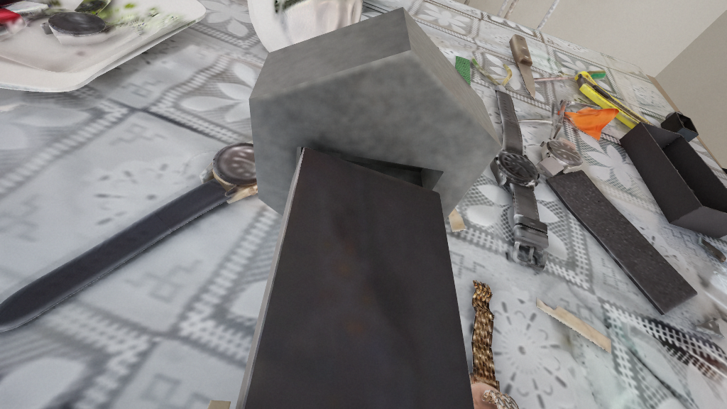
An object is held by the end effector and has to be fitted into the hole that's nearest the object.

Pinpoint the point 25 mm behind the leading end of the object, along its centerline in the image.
(364, 231)

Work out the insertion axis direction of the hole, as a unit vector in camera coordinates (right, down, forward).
[0.01, -0.79, 0.61]

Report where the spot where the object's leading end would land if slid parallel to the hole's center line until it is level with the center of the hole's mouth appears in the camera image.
(367, 177)

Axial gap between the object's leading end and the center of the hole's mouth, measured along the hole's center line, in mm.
5.2 mm

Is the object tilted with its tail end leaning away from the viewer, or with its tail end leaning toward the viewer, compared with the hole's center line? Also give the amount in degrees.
0°

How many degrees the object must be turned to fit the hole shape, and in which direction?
11° counterclockwise

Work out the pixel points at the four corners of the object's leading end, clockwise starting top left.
(304, 145), (440, 192), (415, 216), (292, 178)

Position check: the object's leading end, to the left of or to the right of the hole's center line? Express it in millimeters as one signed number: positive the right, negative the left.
-0.3

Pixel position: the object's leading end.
(367, 185)

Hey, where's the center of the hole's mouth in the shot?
(367, 176)

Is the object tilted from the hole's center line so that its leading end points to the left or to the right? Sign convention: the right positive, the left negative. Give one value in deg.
2
